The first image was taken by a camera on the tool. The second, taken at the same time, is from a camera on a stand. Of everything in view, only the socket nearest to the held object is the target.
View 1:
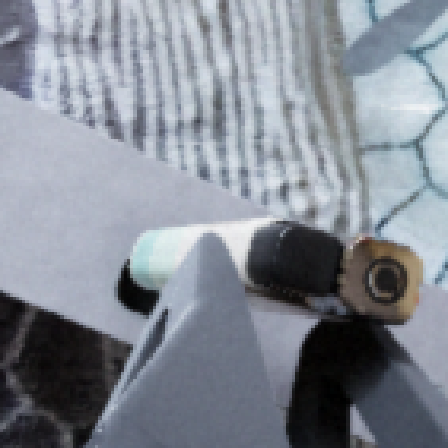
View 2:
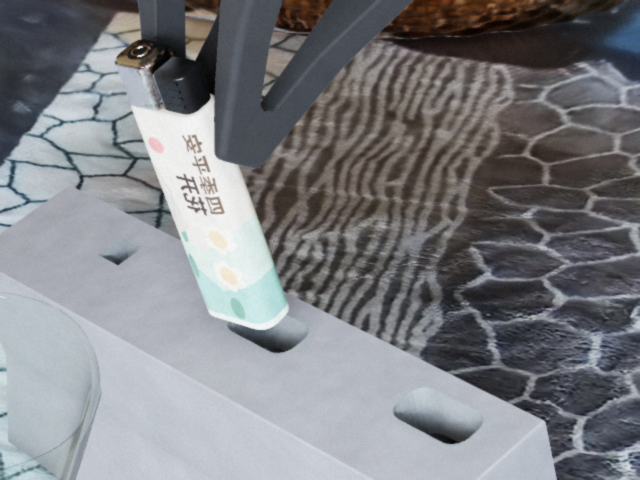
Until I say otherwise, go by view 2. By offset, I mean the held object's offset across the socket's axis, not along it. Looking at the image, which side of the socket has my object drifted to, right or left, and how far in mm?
Left, 3.4 mm

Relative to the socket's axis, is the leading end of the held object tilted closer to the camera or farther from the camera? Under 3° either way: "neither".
neither

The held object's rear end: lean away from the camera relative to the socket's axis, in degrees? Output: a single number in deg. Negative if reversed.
+2

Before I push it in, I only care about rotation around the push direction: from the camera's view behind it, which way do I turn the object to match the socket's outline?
Clockwise

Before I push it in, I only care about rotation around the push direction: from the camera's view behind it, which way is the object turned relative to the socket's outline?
Counterclockwise

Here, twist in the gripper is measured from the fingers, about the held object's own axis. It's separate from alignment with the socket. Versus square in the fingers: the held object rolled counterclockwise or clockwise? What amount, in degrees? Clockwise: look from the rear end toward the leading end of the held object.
counterclockwise, 7°

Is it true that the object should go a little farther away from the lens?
Yes

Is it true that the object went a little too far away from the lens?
No

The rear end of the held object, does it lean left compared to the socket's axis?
yes
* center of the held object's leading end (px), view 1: [184, 268]
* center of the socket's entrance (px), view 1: [172, 294]
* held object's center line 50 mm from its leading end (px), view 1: [271, 269]
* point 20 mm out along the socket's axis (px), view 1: [193, 297]
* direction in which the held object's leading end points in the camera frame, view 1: [-0.35, 0.11, 0.93]
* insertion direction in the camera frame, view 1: [-0.28, 0.11, 0.95]
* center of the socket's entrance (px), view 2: [267, 327]
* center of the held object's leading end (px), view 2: [249, 311]
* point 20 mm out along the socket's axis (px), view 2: [250, 269]
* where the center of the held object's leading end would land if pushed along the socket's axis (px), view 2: [258, 341]
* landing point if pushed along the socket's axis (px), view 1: [173, 268]
